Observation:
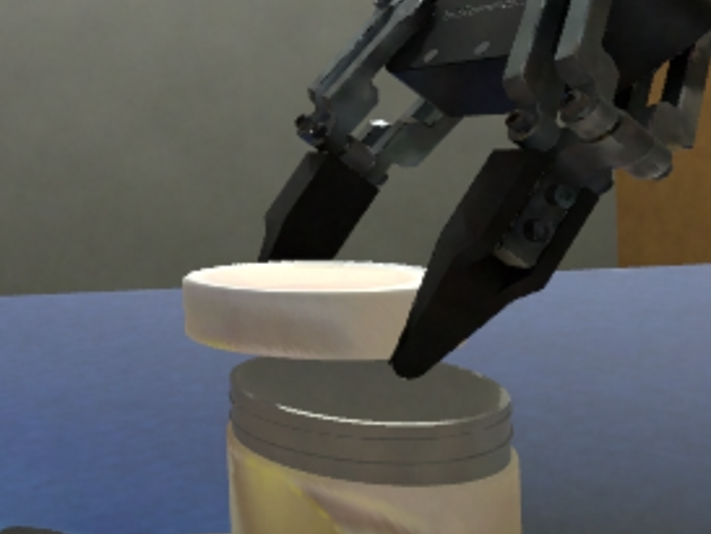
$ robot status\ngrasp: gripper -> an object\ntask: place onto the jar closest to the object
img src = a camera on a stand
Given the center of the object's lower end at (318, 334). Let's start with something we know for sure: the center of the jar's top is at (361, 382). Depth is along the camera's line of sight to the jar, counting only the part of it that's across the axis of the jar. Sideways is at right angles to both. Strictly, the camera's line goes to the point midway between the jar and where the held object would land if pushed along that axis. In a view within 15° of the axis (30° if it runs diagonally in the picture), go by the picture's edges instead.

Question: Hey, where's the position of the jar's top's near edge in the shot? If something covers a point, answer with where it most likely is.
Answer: (365, 423)
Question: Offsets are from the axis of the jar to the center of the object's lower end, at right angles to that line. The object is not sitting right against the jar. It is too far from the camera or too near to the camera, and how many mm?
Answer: Too far from the camera, by 20.6 mm.
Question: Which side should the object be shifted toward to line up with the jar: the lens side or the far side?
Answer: the lens side
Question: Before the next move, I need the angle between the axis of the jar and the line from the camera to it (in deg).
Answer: 74 degrees
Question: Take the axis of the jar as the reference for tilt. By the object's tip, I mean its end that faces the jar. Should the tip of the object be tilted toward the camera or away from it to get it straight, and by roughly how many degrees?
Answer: Away from the camera, 4°
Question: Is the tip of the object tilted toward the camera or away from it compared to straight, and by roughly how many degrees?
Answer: Toward the camera, 4°
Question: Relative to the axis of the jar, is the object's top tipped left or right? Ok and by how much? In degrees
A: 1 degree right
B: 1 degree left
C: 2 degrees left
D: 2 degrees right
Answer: C
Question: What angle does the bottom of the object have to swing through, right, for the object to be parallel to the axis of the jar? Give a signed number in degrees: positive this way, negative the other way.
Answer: -2
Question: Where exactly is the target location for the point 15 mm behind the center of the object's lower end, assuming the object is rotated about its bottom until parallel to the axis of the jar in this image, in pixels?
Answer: (316, 279)
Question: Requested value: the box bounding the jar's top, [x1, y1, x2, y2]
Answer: [229, 349, 509, 425]
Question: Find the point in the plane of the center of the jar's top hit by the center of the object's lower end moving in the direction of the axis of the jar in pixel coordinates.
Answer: (319, 357)
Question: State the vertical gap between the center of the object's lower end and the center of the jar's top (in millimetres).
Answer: 6.5 mm
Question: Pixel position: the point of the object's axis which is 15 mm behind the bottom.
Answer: (314, 278)
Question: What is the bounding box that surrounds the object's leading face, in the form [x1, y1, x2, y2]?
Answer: [186, 313, 466, 360]
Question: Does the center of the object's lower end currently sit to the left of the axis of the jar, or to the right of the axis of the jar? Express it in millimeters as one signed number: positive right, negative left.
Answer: -9.5
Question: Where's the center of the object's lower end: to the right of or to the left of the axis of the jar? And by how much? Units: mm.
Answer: Left, 9.5 mm
